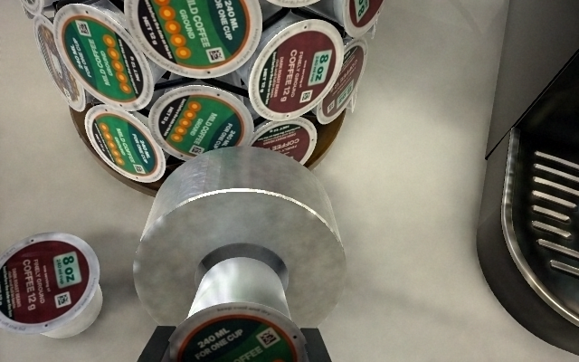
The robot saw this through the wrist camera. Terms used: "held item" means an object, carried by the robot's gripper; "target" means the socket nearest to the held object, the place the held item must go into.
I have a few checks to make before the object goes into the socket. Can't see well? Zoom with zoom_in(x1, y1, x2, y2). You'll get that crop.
zoom_in(160, 162, 360, 362)
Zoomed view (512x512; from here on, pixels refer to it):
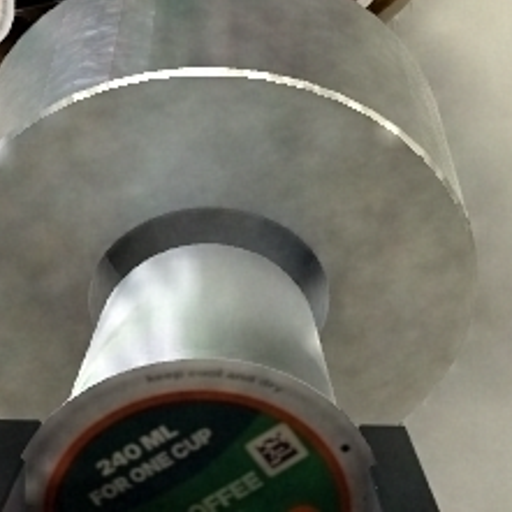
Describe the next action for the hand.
Tilt the object's rear end 9.7° away from the camera, pivoting on its leading end. Shift the object 0.8 mm towards the camera. Then push it straight in.
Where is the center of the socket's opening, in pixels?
[209, 303]
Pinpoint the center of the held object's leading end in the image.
[207, 332]
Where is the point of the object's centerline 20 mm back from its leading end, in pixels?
[204, 406]
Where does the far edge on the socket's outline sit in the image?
[207, 390]
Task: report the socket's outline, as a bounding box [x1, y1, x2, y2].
[89, 207, 329, 390]
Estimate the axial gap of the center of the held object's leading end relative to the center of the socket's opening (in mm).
6.3
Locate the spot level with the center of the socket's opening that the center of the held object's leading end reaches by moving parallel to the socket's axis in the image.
[208, 306]
